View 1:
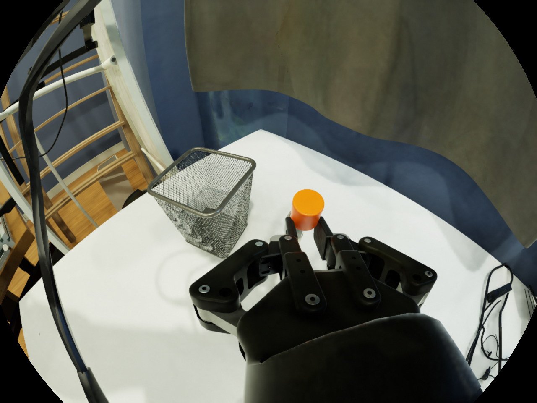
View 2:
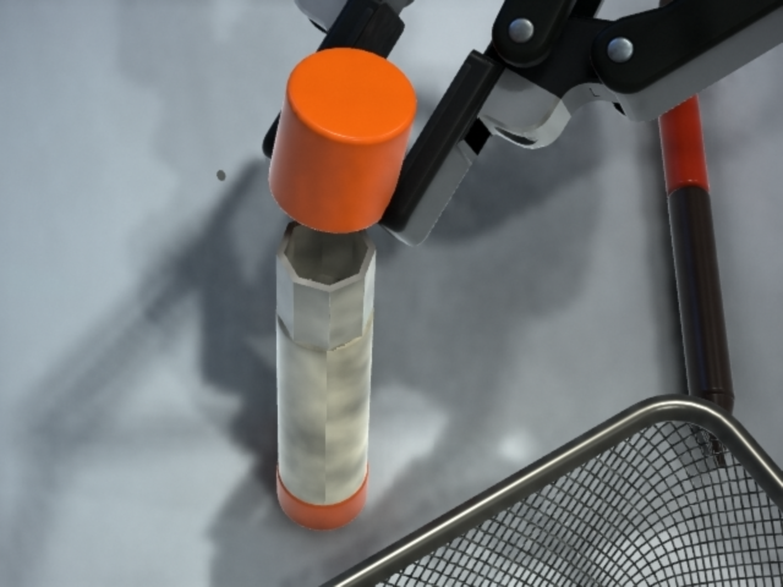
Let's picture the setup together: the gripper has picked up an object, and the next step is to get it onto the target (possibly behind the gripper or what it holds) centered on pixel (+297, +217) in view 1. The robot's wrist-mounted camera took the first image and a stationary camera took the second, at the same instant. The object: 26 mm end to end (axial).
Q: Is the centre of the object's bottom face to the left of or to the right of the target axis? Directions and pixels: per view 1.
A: Right
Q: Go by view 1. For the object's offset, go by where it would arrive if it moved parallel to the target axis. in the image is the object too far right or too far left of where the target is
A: too far right
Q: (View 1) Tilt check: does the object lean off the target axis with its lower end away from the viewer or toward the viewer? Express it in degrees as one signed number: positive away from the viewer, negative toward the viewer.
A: 11
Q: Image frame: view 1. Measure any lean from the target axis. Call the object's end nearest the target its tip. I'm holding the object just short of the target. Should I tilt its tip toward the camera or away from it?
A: Toward the camera.
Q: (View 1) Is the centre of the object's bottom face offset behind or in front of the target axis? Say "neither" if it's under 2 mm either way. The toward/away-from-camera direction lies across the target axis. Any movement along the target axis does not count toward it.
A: In front
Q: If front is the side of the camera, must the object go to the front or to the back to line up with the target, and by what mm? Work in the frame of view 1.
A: To the back, 6.3 mm.
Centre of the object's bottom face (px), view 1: (304, 218)
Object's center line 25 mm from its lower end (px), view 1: (308, 202)
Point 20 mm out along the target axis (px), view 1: (300, 202)
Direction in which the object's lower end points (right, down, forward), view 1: [0.02, 0.55, 0.83]
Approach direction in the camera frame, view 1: [-0.03, 0.69, 0.72]
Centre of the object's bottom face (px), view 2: (330, 187)
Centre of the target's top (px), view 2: (325, 249)
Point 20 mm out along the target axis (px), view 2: (327, 190)
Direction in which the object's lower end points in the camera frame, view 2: [-0.17, 0.63, 0.76]
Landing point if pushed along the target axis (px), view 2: (329, 211)
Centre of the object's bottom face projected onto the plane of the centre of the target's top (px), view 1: (302, 224)
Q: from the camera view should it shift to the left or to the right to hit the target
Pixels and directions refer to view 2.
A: to the left
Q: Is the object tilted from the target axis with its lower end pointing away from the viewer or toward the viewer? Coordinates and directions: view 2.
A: Toward
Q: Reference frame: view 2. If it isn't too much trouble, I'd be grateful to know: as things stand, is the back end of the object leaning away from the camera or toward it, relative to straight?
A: Away
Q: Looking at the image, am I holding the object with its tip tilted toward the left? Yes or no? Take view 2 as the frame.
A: Yes
